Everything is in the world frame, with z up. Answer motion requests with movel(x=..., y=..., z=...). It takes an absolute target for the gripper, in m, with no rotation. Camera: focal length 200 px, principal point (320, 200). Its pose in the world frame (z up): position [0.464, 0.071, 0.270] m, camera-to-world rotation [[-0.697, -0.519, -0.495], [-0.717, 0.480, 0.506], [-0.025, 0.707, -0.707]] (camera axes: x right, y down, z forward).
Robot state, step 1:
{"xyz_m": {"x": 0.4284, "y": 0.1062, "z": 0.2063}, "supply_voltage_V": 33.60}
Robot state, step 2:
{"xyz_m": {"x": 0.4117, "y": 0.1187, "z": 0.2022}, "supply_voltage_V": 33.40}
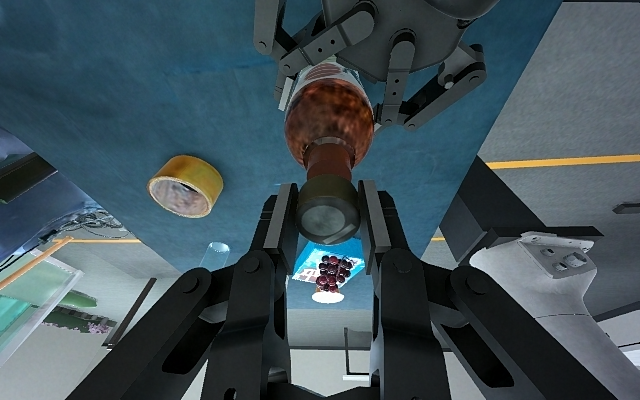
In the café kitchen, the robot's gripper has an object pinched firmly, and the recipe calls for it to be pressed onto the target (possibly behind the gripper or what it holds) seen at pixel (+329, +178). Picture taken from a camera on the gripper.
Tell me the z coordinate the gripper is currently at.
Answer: 0.2022 m

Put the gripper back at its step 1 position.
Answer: movel(x=0.4284, y=0.1062, z=0.2063)

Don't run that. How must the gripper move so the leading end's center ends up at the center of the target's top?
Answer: movel(x=0.4132, y=0.1166, z=0.1875)
